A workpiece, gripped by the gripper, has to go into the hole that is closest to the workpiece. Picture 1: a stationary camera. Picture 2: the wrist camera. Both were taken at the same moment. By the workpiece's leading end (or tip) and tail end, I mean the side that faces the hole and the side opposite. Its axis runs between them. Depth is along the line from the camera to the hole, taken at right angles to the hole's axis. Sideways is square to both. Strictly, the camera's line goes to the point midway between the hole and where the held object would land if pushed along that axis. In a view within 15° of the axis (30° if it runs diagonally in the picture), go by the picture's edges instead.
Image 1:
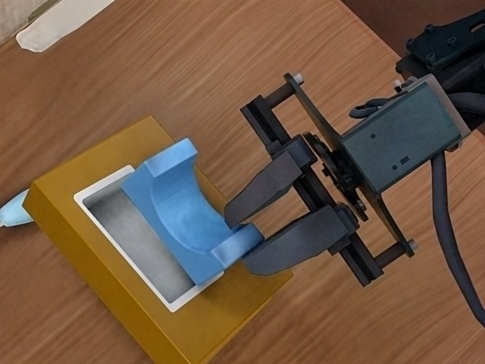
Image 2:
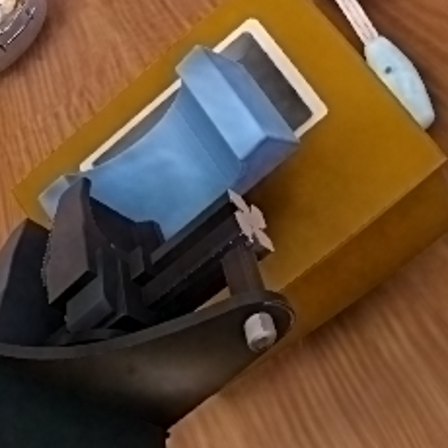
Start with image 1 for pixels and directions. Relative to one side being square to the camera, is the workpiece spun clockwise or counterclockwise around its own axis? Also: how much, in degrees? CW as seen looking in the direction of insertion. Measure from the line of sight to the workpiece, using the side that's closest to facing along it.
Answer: clockwise, 4°

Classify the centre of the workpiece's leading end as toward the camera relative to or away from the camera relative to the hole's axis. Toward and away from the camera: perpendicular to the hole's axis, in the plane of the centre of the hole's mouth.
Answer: away

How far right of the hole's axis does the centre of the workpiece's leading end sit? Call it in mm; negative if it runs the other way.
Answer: 7.4

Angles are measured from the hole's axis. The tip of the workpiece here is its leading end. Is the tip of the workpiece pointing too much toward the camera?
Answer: No

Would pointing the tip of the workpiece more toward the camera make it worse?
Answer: No

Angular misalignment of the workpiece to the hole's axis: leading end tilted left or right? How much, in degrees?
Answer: left, 6°

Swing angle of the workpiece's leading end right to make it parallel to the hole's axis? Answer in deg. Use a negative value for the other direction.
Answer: 6
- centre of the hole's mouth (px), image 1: (150, 235)
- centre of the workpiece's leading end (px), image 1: (179, 222)
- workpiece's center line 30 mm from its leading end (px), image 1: (206, 199)
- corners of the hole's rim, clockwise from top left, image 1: (80, 200), (130, 169), (217, 268), (171, 306)
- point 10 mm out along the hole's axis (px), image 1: (157, 226)
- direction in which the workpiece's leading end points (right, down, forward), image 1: [-0.49, 0.41, 0.77]
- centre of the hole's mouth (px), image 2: (197, 140)
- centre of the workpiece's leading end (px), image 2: (192, 173)
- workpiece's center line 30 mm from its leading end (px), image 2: (146, 172)
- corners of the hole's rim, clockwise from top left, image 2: (87, 166), (246, 29), (317, 112), (147, 251)
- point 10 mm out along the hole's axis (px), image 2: (188, 136)
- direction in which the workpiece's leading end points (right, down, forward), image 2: [0.44, 0.07, 0.89]
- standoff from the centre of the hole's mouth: 11.9 mm
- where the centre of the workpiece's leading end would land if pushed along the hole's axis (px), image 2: (203, 175)
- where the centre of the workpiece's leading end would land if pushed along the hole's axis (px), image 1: (170, 233)

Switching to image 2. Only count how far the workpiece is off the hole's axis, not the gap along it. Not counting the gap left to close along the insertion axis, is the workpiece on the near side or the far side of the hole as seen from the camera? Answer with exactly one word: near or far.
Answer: near

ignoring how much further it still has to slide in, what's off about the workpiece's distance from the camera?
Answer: it's too close
